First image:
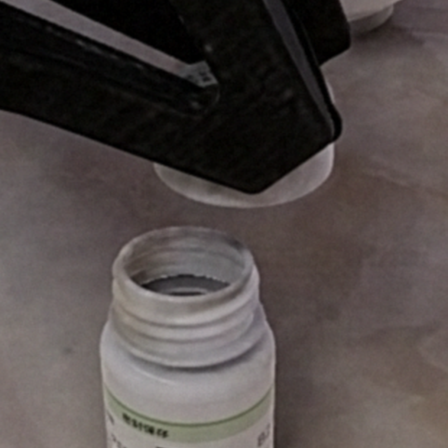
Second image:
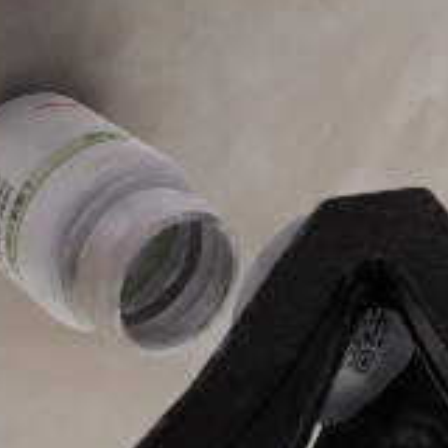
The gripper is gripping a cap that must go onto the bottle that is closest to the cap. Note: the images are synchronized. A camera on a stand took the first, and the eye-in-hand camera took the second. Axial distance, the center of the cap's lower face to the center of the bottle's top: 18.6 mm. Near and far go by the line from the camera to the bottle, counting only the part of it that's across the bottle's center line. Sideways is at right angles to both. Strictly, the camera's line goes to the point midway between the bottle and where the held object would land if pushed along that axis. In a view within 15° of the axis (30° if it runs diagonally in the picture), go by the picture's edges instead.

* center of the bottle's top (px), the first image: (183,261)
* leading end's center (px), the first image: (241,159)
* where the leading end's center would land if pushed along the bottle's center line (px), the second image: (225,243)
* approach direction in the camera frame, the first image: [0.11, 0.86, 0.49]
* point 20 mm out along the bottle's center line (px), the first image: (180,151)

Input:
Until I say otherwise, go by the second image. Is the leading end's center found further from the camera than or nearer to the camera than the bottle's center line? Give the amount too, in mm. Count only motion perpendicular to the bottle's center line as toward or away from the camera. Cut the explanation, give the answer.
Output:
further, 2.9 mm

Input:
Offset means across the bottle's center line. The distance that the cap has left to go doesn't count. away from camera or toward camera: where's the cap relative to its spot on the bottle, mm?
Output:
away from camera, 2.9 mm
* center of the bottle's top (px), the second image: (178,285)
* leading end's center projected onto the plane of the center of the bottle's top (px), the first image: (241,262)
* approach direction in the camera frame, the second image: [-0.64, -0.22, 0.74]

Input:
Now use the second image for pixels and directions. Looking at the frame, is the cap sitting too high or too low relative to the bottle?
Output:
Too high
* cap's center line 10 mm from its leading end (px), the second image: (356,330)
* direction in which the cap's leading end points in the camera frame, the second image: [-0.67, -0.26, 0.70]

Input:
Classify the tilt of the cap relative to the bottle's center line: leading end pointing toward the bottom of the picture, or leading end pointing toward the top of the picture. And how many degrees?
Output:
0°

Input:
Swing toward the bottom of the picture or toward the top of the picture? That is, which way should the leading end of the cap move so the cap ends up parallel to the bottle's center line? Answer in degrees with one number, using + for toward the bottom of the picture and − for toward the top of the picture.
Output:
0
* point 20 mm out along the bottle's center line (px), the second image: (263,348)

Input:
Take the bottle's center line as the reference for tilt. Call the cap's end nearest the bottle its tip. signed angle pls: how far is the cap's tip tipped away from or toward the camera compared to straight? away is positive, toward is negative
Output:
-4°

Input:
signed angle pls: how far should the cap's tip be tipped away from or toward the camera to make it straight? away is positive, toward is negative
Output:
+4°
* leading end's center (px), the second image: (305,296)

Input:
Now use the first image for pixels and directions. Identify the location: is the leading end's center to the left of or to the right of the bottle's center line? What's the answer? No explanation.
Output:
right

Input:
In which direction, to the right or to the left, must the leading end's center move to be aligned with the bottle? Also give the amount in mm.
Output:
left, 9.1 mm
